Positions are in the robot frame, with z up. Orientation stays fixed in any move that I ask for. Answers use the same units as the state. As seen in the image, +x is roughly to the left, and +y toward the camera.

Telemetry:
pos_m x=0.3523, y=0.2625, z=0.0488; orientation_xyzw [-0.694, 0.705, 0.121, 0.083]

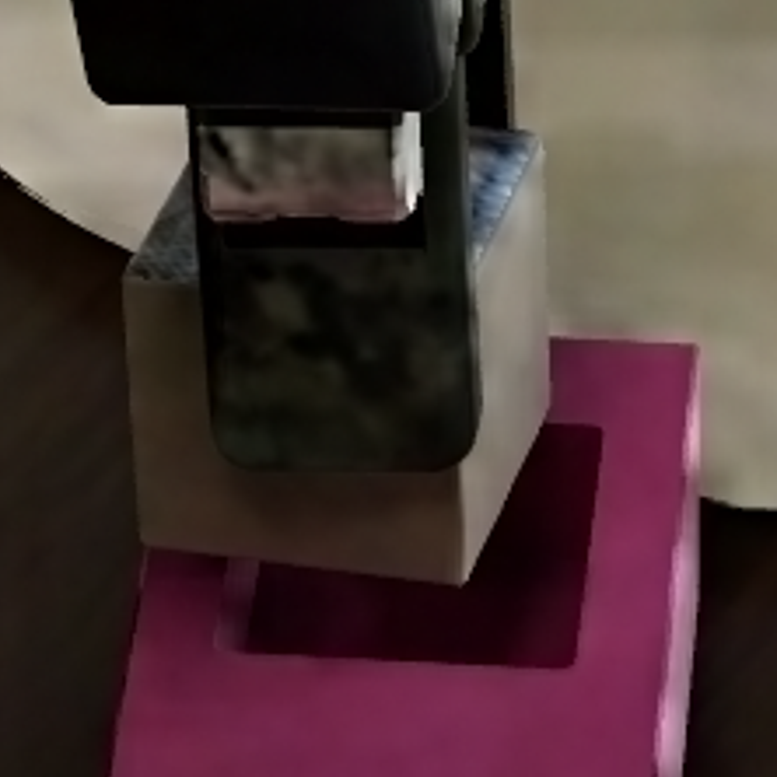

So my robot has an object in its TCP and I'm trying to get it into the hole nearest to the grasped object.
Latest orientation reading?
[-0.694, 0.705, 0.121, 0.083]
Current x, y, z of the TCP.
x=0.3523, y=0.2625, z=0.0488
